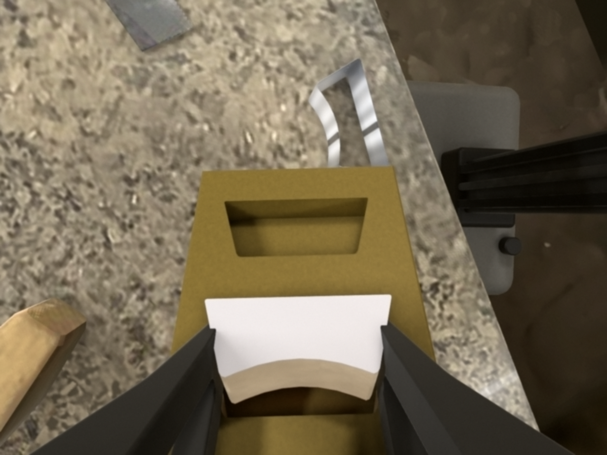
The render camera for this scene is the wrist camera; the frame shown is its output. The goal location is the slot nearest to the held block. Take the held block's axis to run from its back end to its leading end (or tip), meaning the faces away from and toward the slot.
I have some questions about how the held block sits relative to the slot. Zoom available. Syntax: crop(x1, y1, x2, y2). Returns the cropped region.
crop(120, 95, 480, 455)
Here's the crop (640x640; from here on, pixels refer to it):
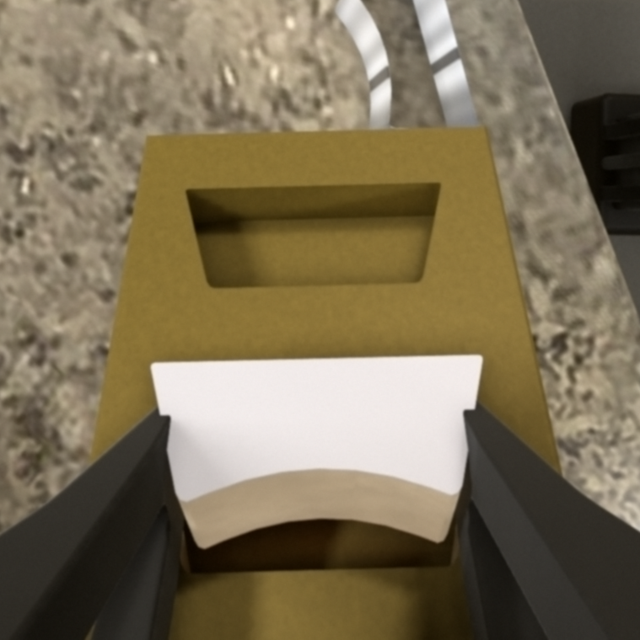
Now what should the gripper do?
It's lined up and straight, so guide it straight in.
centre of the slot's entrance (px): [318, 485]
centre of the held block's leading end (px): [320, 477]
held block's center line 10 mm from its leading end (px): [319, 449]
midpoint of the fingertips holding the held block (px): [318, 432]
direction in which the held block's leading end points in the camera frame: [0.01, 0.65, 0.76]
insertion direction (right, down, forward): [0.01, 0.62, 0.78]
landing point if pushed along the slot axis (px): [320, 480]
